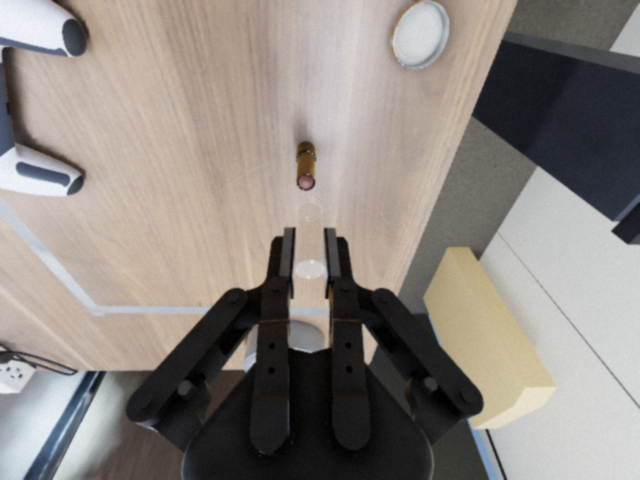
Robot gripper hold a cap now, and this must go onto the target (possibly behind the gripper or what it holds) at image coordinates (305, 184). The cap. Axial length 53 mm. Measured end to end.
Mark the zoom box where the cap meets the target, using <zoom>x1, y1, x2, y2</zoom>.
<zoom>260, 160, 360, 260</zoom>
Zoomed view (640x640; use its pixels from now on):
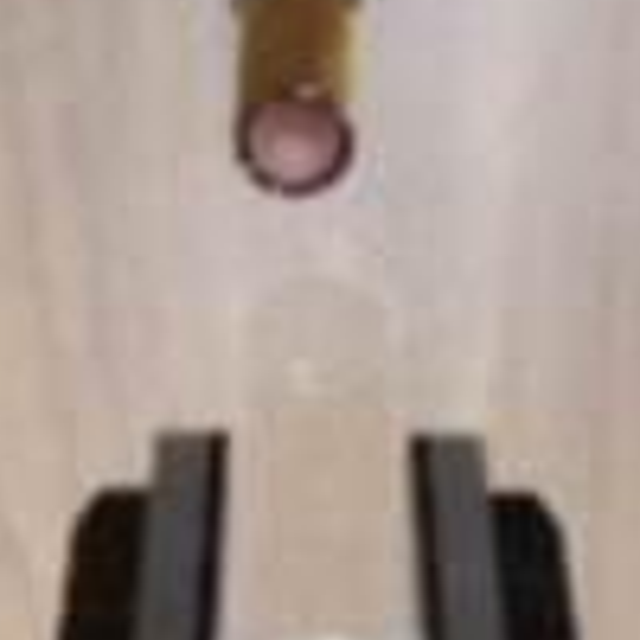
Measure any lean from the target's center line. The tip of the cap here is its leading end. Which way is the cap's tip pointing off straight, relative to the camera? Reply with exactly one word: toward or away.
toward
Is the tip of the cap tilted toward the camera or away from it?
toward
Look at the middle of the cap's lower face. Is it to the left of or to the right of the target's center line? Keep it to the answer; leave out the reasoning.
right
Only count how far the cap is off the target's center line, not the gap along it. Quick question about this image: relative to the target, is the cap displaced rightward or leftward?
It's displaced rightward.
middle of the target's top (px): [293, 157]
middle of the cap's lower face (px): [314, 308]
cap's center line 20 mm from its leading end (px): [316, 440]
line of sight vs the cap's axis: 41°
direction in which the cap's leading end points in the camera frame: [-0.03, -0.74, 0.67]
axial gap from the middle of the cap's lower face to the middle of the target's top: 31 mm
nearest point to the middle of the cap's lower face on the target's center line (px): [292, 308]
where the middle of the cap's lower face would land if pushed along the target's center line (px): [313, 156]
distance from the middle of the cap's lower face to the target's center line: 2 mm
